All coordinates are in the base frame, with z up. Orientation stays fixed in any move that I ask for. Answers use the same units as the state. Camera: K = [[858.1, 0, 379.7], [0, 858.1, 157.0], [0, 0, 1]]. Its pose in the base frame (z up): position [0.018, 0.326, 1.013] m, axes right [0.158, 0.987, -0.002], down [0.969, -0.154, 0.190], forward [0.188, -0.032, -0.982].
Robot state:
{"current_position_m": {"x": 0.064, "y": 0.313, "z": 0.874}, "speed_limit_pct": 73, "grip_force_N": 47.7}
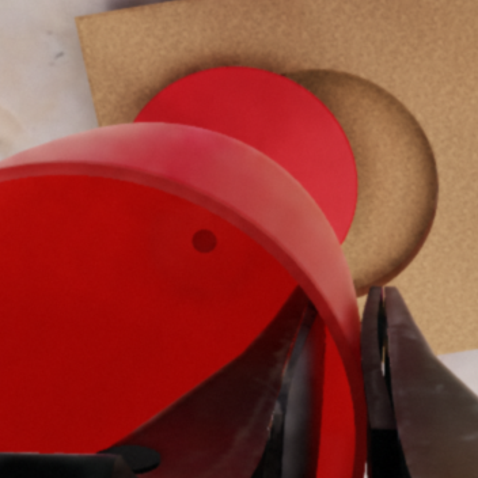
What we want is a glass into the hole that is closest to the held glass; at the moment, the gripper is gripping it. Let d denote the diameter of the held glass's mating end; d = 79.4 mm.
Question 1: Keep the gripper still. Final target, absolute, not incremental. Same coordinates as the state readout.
{"x": 0.064, "y": 0.313, "z": 0.874}
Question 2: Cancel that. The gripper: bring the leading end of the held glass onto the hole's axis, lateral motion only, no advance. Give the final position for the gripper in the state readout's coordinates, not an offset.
{"x": 0.071, "y": 0.338, "z": 0.874}
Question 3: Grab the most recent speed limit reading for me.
73%
